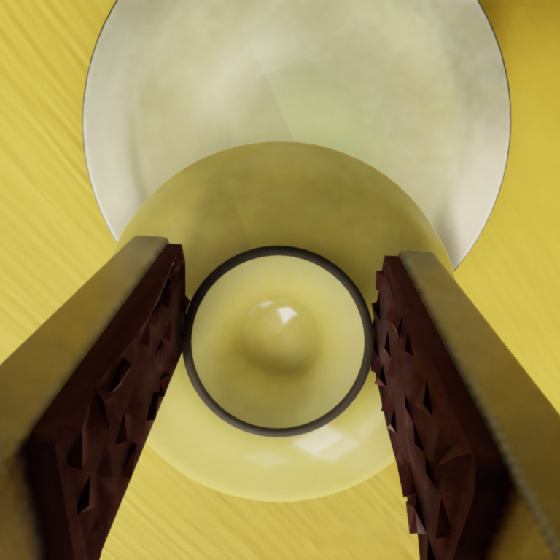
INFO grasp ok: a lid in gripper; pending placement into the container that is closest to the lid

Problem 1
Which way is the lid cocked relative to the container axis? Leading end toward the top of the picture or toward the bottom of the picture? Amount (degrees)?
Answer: 19 deg down
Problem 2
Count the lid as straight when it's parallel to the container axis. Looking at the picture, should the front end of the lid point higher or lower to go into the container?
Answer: higher
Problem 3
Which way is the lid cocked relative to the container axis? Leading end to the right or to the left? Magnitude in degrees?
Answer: 1 deg left
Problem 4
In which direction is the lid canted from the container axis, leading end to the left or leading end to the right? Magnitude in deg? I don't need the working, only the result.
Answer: 1 deg left
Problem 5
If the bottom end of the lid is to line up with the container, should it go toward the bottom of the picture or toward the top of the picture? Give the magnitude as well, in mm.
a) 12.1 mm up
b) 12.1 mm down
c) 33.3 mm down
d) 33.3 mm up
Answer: d
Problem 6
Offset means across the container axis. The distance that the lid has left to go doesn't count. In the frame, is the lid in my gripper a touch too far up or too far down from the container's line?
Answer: down
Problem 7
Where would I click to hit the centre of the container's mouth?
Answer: [294, 153]
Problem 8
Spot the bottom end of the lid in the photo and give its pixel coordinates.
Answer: [279, 321]
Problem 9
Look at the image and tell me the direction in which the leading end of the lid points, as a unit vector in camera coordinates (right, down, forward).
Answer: [0.00, -0.01, 1.00]
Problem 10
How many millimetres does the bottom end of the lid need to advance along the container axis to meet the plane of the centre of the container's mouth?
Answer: Can't tell exactly from nearly end-on: roughly 4 to 15 mm. A side view would settle it.
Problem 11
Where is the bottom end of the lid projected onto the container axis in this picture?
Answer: [293, 157]
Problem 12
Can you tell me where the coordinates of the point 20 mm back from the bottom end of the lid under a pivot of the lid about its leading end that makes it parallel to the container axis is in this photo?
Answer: [275, 369]
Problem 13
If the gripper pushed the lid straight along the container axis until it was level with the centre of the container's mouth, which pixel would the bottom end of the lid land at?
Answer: [281, 299]
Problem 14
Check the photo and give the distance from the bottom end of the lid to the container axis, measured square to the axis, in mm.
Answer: 33.4
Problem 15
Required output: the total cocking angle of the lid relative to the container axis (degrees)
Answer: 19
